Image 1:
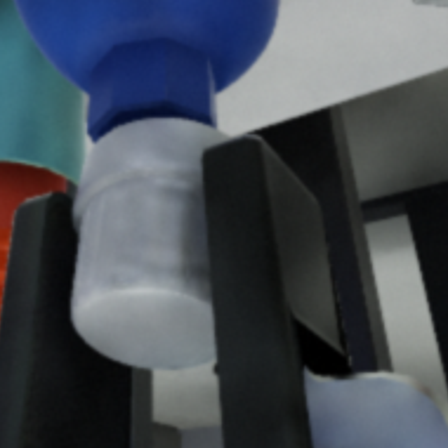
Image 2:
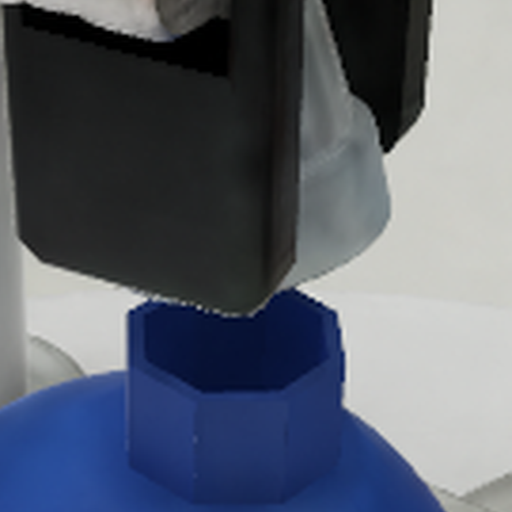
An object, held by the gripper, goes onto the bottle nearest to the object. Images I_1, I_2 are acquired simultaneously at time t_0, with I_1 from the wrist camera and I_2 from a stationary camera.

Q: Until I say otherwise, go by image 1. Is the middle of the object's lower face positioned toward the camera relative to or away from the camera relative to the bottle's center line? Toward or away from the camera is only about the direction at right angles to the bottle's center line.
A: Toward
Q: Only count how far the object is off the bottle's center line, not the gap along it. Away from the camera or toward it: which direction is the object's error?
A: Toward the camera.
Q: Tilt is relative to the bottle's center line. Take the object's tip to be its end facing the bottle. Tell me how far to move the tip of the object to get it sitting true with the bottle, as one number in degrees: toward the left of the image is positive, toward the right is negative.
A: 7°
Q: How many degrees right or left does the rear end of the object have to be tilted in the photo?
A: 7° right.
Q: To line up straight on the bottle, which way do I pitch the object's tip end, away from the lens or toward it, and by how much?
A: Toward the lens, 16°
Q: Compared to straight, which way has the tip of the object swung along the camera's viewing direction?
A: Away from the camera
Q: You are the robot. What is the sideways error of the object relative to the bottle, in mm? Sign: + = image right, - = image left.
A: +2 mm
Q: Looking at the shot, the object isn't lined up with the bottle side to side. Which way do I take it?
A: Left
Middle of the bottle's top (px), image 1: (153, 138)
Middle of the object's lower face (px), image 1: (170, 182)
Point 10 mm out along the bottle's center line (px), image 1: (154, 199)
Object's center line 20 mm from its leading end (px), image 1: (154, 305)
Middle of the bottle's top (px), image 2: (236, 336)
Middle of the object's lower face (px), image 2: (250, 237)
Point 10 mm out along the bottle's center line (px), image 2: (241, 237)
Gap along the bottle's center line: 8 mm
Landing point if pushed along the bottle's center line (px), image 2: (246, 318)
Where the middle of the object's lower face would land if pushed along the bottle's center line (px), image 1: (169, 132)
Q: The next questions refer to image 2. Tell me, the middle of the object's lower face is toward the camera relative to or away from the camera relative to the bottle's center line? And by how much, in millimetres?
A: Away, 3 mm
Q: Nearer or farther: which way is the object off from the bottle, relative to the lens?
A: Farther
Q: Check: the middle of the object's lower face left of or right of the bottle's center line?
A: Right
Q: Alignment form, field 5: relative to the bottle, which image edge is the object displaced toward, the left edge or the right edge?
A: Right edge
